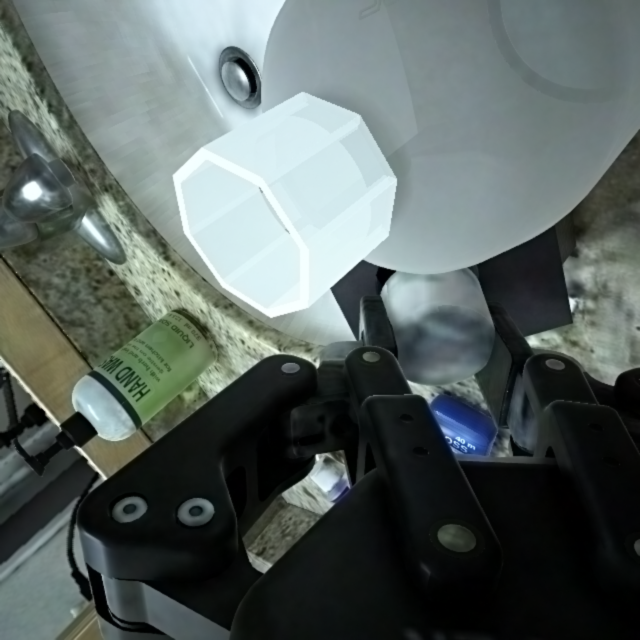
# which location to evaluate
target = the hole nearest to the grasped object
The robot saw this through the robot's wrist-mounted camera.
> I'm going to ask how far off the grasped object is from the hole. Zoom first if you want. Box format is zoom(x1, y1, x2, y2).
zoom(330, 160, 520, 350)
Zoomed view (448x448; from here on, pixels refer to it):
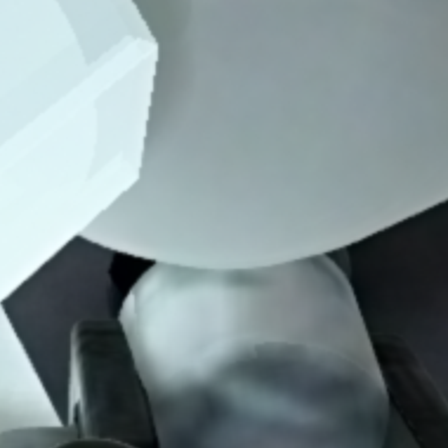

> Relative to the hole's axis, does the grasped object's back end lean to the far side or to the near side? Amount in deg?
far side, 1°

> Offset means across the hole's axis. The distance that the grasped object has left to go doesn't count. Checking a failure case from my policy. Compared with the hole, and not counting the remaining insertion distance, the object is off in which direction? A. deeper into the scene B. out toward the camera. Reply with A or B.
B

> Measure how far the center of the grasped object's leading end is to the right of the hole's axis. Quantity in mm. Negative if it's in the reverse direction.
-0.2

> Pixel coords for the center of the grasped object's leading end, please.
(235, 331)

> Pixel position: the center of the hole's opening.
(227, 288)

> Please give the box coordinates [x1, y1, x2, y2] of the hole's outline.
[105, 182, 349, 382]

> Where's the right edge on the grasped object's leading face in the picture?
(356, 305)

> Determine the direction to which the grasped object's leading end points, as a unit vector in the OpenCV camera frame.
[0.02, -0.64, 0.77]

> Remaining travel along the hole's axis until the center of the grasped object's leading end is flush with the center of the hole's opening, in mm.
12.5 mm

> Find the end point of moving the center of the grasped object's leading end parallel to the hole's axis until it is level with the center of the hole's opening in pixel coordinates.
(223, 277)

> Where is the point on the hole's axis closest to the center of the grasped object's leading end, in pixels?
(239, 342)

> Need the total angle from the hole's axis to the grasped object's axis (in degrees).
1°
